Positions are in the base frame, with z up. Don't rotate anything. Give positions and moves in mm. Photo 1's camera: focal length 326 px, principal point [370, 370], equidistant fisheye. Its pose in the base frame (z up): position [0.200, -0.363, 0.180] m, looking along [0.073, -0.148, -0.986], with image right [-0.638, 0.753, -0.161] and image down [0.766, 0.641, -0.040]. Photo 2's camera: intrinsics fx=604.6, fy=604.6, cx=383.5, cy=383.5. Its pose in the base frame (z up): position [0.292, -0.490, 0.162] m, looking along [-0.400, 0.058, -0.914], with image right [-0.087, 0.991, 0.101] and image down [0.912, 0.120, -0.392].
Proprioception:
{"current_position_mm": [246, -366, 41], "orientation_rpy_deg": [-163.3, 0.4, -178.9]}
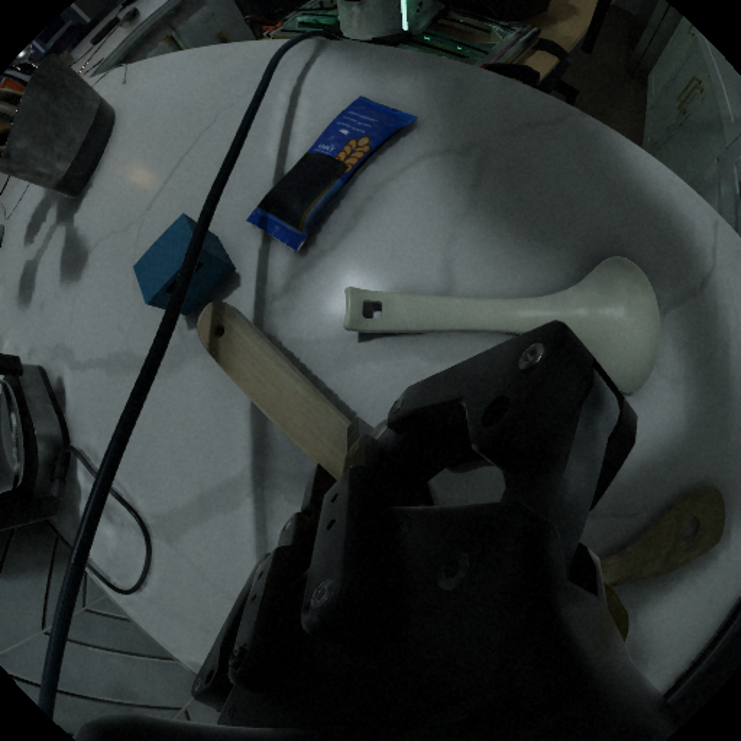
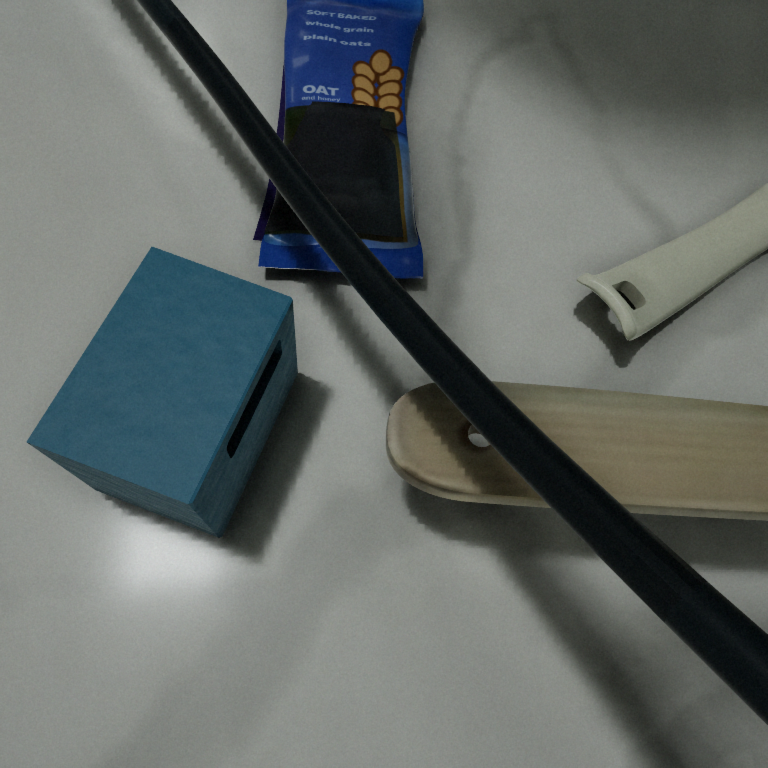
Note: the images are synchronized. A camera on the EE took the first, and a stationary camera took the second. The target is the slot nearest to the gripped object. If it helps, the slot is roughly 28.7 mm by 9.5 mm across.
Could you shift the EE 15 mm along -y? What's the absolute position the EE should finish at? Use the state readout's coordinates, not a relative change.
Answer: [246, -381, 41]
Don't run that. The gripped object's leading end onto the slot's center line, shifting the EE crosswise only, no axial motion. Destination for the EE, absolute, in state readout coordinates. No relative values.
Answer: [249, -367, 42]
